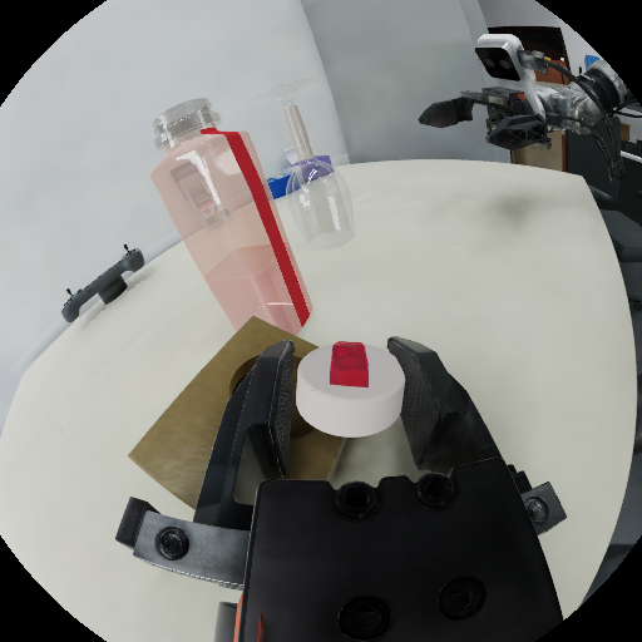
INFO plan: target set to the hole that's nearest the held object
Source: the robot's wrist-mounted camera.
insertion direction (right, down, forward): [-0.21, 0.71, 0.67]
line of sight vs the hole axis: 31 deg
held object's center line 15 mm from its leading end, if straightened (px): (363, 376)
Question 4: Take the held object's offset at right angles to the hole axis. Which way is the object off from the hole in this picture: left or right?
right
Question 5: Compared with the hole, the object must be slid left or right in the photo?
Left
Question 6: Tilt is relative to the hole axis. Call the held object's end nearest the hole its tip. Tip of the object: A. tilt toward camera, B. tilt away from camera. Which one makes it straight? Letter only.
B
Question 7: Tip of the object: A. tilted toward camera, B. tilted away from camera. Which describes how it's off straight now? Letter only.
A
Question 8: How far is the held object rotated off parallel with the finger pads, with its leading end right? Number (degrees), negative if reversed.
-1
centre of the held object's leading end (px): (349, 398)
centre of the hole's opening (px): (280, 392)
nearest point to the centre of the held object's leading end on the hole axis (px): (283, 378)
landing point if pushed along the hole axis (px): (342, 410)
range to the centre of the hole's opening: 10.9 cm
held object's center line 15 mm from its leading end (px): (352, 365)
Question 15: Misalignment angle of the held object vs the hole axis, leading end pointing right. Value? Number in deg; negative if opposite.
17
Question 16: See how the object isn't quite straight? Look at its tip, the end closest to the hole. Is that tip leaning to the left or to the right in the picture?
Right
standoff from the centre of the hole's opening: 10.0 mm
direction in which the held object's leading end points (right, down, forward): [0.00, 0.92, 0.39]
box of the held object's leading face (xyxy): [296, 369, 401, 437]
